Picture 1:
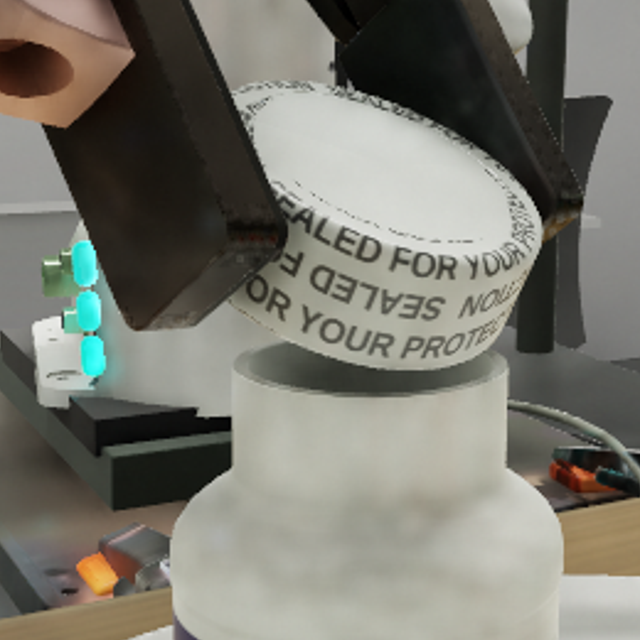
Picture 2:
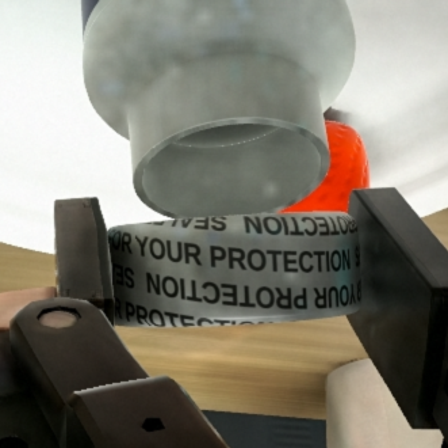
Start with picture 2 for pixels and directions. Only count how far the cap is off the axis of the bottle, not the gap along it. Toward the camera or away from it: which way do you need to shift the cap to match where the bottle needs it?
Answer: Away
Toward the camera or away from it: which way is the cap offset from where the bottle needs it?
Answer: Toward
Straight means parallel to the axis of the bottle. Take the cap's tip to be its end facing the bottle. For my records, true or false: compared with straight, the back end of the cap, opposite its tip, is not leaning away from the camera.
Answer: False
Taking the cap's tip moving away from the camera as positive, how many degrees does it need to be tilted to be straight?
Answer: 27°
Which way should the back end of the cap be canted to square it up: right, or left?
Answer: It should be canted right.
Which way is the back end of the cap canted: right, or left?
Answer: It's canted left.
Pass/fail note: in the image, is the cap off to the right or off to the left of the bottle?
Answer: Off to the left
